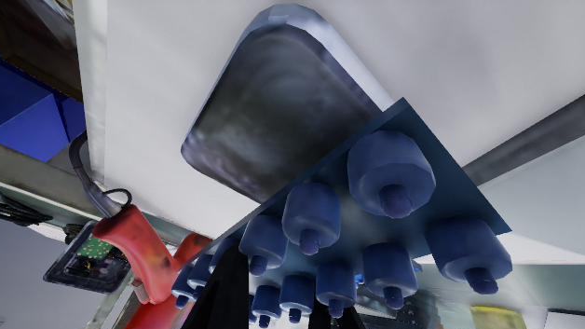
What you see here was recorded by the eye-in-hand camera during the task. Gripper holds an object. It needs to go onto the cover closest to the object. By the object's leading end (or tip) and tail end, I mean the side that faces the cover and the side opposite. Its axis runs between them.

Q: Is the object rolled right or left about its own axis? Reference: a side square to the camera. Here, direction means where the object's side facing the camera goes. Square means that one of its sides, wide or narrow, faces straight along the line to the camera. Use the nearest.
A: right

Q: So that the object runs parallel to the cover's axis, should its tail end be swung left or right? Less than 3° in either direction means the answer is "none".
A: none

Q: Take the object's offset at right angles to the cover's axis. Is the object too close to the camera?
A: No.

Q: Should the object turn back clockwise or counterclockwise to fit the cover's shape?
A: clockwise

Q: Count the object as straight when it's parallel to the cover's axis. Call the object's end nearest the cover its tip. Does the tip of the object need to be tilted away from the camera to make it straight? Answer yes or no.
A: no

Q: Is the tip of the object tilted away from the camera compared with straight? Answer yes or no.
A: yes

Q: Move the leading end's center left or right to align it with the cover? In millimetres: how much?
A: 5 mm left

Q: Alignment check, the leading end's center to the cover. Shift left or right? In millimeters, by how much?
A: 5 mm left

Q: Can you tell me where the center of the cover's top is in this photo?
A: [294, 173]

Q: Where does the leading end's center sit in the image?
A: [287, 248]

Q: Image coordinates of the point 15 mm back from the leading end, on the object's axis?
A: [282, 277]

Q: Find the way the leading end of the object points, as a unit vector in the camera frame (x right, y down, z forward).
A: [0.16, -0.61, 0.78]

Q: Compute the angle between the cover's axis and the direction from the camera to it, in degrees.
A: 55

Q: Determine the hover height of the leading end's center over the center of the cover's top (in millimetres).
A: 37

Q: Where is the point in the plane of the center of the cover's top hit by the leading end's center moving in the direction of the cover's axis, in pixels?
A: [299, 191]
